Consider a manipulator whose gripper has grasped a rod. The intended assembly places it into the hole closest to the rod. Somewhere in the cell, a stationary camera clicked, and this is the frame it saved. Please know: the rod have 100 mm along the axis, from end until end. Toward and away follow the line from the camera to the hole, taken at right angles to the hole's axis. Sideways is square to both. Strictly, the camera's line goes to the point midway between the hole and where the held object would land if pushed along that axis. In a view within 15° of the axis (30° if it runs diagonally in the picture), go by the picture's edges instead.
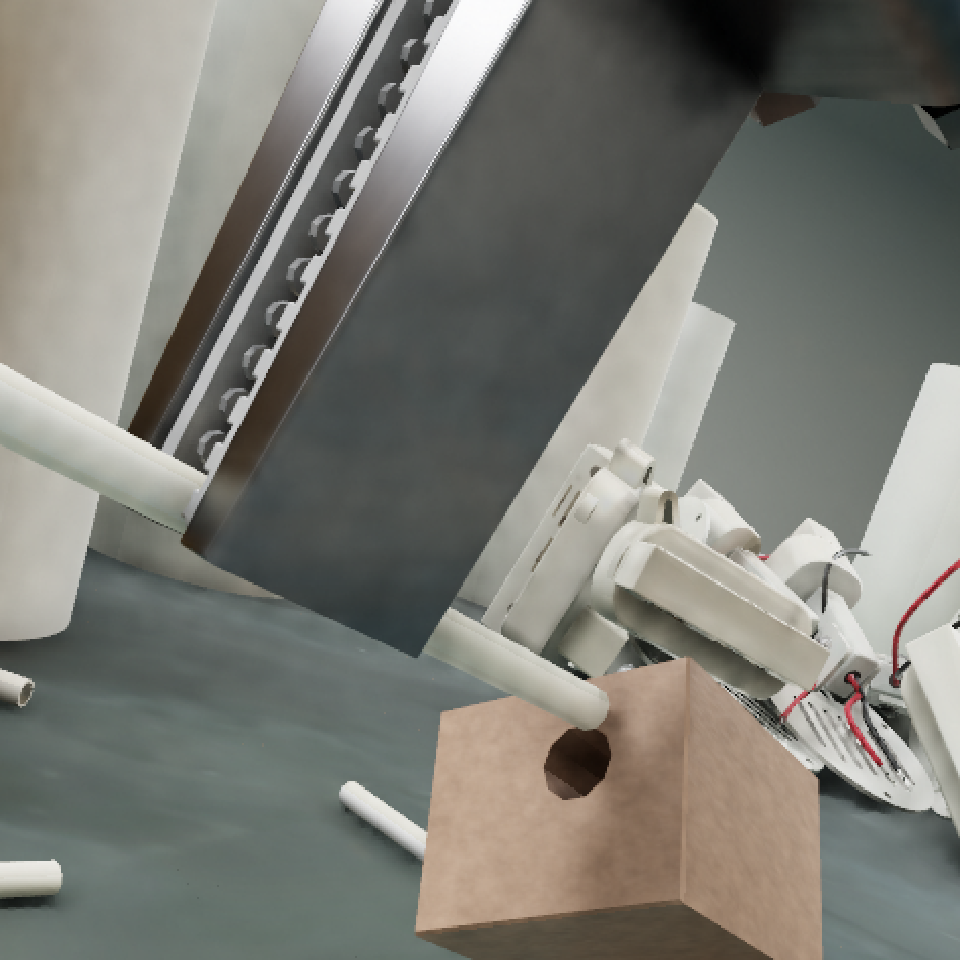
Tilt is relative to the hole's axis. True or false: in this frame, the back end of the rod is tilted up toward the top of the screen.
False
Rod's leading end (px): [590, 708]
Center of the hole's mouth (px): [576, 761]
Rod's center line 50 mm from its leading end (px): [257, 536]
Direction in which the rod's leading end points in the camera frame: [0.57, 0.28, 0.77]
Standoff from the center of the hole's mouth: 3 mm
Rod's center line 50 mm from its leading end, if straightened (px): [291, 475]
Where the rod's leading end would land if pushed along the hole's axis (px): [602, 717]
